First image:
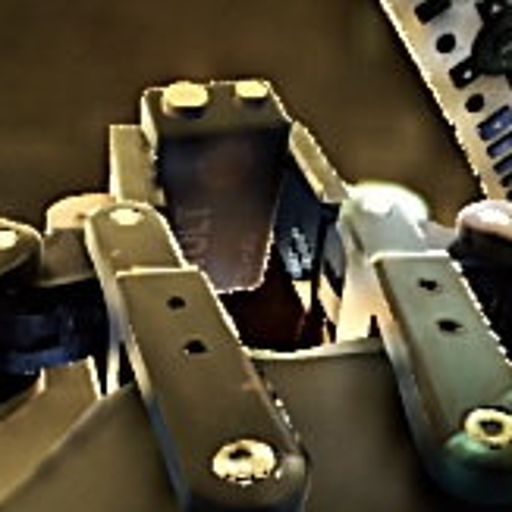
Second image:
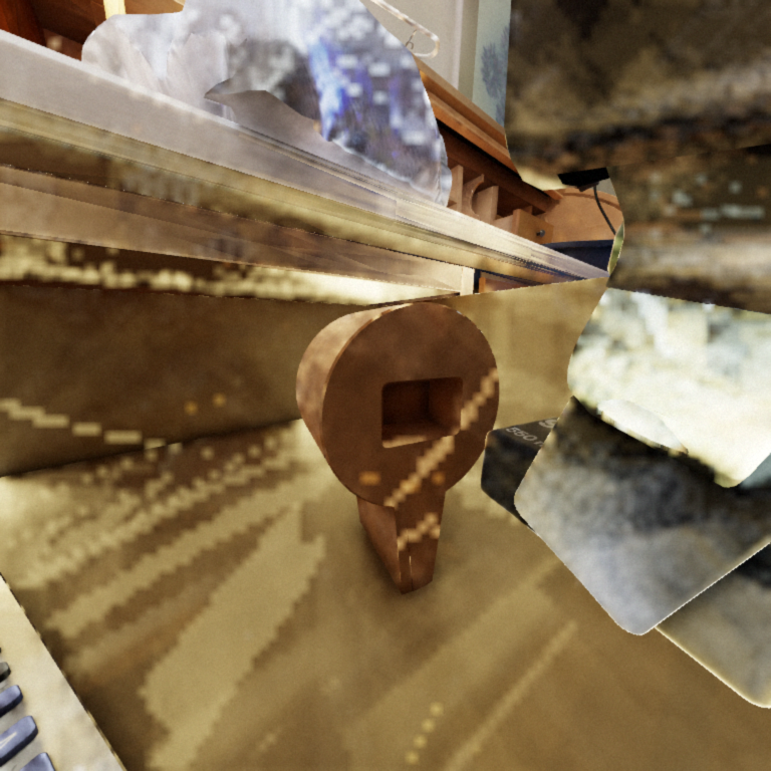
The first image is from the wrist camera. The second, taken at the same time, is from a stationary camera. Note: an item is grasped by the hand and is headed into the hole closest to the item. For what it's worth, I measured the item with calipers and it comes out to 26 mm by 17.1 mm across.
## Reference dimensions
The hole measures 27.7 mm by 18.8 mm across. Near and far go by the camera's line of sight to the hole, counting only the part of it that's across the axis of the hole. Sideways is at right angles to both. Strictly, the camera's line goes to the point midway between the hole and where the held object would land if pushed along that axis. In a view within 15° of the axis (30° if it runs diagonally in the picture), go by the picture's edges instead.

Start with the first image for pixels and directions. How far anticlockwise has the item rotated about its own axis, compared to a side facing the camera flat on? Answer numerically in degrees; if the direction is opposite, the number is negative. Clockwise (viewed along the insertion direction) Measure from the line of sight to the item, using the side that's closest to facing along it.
19
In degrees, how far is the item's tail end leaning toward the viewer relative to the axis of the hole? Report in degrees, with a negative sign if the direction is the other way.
-4
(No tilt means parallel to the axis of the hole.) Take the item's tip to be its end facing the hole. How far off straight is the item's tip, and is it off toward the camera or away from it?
4°, toward the camera
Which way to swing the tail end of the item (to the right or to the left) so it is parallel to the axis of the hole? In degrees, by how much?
1 degree right
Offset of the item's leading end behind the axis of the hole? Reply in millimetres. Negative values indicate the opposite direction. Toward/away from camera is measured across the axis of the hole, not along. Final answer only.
0.5
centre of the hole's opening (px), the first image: (266, 336)
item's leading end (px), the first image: (196, 270)
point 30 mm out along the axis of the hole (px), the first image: (288, 254)
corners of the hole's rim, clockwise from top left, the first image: (200, 313), (309, 298), (333, 359), (218, 377)
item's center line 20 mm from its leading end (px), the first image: (205, 203)
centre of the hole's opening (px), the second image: (424, 410)
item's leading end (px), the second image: (516, 450)
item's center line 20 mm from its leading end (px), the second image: (600, 494)
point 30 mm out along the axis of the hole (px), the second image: (509, 450)
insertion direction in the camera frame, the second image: [-0.43, -0.18, 0.88]
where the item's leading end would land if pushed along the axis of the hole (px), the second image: (467, 428)
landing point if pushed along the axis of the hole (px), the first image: (188, 319)
